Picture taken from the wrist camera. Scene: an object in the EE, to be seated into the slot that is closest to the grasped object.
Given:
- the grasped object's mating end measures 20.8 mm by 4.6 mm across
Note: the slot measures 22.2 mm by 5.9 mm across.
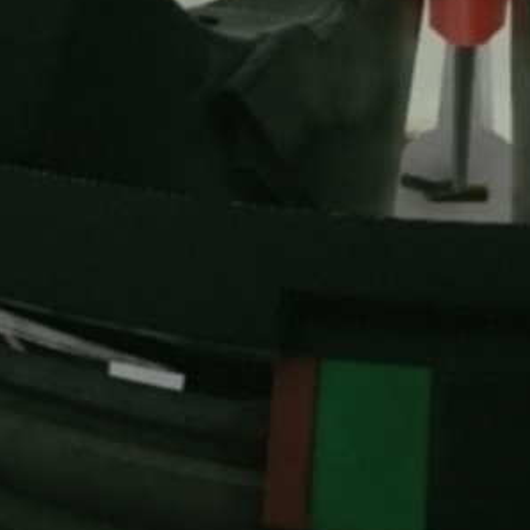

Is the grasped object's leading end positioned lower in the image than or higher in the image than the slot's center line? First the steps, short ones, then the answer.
Leading end at (434, 192), slot at (455, 193)
Gap along the axis ≈ 15.3 mm
Pushed straight in, it lands at (447, 199)
Its miss has a component of 5.7 px down in the image
Scale that way ≈ 2.85 px/mm
Offset = 5.7 / 2.85 = 2.0 mm
Answer: Lower
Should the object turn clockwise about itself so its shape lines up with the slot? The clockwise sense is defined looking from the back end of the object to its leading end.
Yes
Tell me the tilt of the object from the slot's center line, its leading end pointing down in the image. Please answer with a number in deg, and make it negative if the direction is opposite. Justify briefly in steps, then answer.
Leading end at (434, 192)
50 mm back along its center line: (432, 134)
If it were straight, that would be at (383, 159)
The difference has a component of 25.7 px up in the image
At about 3.61 px/mm, that's 25.7 / 3.61 = 7.1 mm
Its back end leans asin(7.1 / 50) = 8° that way, so its leading end points down in the image
Answer: 8
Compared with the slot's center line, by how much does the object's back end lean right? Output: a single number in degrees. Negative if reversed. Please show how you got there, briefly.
Leading end at (434, 192)
50 mm back along its center line: (432, 134)
If it were straight, that would be at (383, 159)
The difference has a component of 45.5 px right
At about 3.58 px/mm, that's 45.5 / 3.58 = 12.7 mm
Its back end leans asin(12.7 / 50) = 15° that way, so its leading end points left
Answer: 15
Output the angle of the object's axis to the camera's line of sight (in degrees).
18
